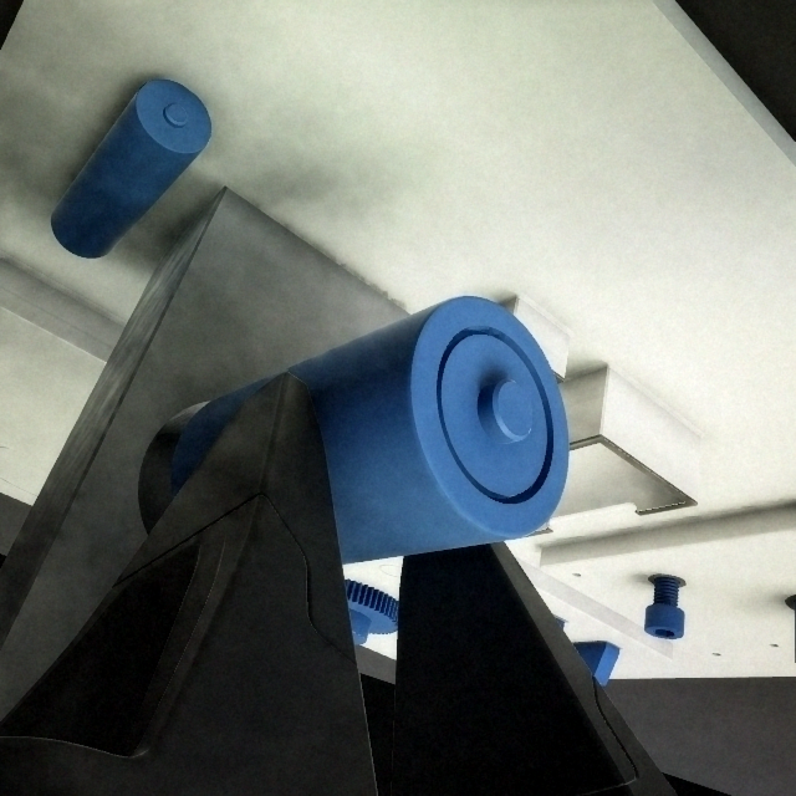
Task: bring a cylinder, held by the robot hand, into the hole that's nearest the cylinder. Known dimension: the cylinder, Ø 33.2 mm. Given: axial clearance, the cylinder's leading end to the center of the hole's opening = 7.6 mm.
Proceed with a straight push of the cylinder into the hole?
Not yet. Swing the cylinder's tail end 4 degrees toward the top of the picture and 6 degrees to the near side, pivoting on its leading end. Then push it straight in.
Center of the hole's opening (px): (233, 493)
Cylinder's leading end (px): (250, 483)
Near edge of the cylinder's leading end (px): (174, 517)
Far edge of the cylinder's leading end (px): (315, 455)
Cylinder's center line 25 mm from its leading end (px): (339, 458)
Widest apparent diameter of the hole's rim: 195 px
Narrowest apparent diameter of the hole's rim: 175 px
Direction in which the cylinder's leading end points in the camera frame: [-0.69, 0.24, 0.68]
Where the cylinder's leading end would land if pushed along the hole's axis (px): (232, 491)
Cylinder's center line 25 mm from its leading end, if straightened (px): (324, 452)
